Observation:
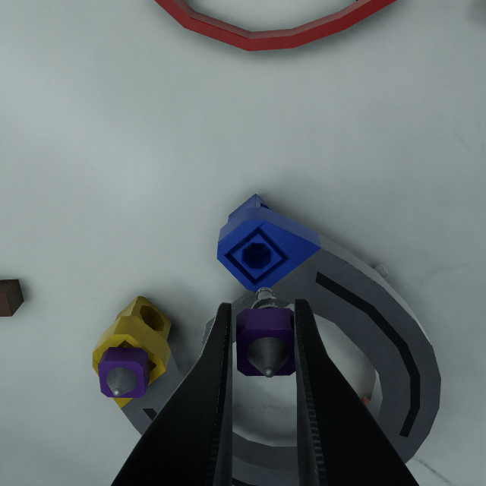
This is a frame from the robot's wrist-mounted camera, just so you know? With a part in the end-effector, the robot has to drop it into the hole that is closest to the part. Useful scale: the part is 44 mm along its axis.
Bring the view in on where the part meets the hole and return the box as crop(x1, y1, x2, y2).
crop(190, 200, 350, 360)
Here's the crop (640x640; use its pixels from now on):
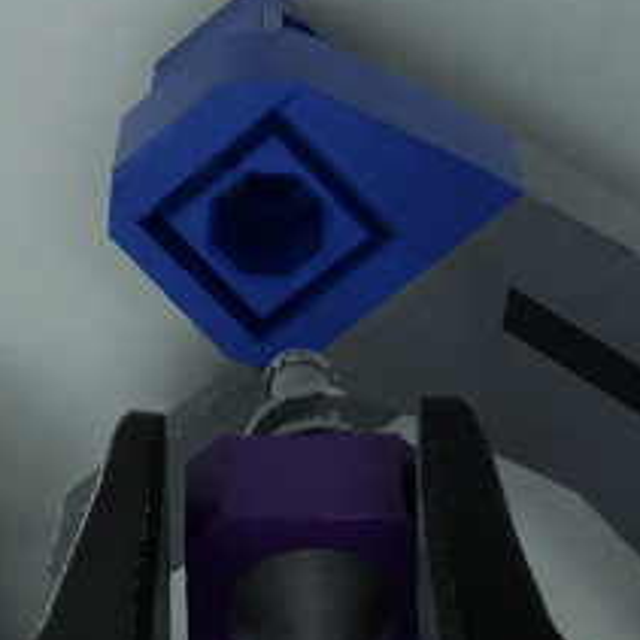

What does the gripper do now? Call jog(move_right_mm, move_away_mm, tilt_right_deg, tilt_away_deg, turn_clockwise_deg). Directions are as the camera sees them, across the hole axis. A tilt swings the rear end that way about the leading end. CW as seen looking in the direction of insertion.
jog(-3.0, -2.4, -2, -7, 0)
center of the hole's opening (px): [269, 229]
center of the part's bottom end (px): [298, 368]
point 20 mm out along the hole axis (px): [268, 316]
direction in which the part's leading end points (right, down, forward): [0.00, -0.52, 0.85]

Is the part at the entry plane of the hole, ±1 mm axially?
no
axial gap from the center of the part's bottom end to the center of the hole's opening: 26.1 mm
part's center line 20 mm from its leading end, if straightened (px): [300, 479]
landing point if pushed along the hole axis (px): [296, 249]
